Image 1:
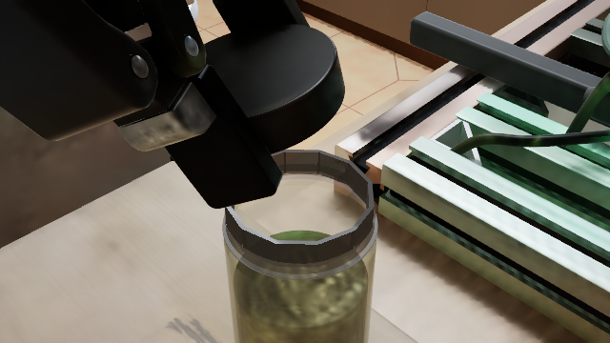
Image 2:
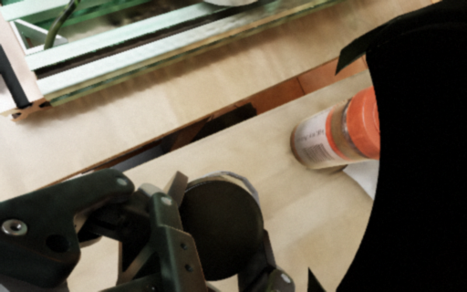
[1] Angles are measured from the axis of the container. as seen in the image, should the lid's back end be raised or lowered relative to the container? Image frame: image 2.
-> it should be raised.
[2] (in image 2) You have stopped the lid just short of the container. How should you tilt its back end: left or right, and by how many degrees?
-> Right, 3°
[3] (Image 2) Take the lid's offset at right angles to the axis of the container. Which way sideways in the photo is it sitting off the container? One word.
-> left
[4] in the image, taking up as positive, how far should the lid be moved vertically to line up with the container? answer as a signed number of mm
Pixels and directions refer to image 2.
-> +7.5 mm
